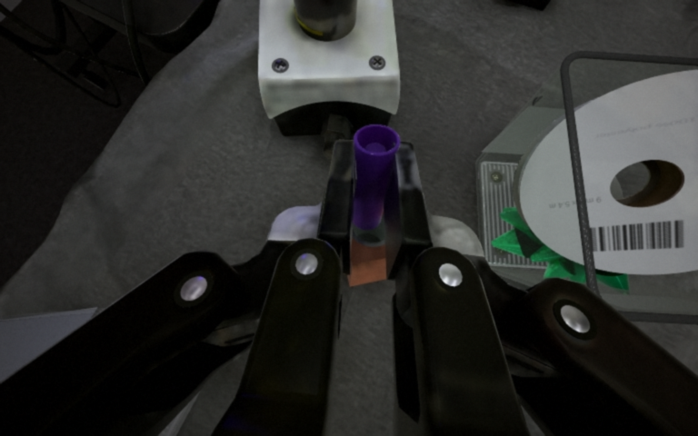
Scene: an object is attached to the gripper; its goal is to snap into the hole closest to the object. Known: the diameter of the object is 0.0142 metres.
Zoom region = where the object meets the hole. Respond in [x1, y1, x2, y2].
[270, 90, 450, 270]
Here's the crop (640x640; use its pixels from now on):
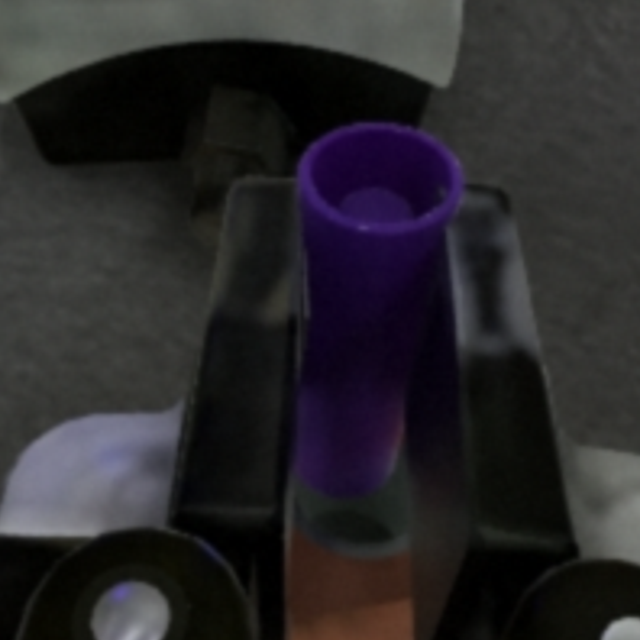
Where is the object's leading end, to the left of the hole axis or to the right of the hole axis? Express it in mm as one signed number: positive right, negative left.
-3.2
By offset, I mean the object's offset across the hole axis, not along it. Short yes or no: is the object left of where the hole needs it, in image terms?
Yes
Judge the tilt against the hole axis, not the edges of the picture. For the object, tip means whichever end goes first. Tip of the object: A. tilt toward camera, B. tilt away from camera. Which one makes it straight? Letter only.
A
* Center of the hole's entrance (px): (359, 489)
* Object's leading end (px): (342, 452)
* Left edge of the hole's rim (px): (295, 476)
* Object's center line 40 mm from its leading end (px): (374, 217)
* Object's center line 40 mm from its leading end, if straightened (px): (388, 175)
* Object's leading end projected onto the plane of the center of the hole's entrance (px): (338, 472)
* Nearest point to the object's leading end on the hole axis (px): (363, 469)
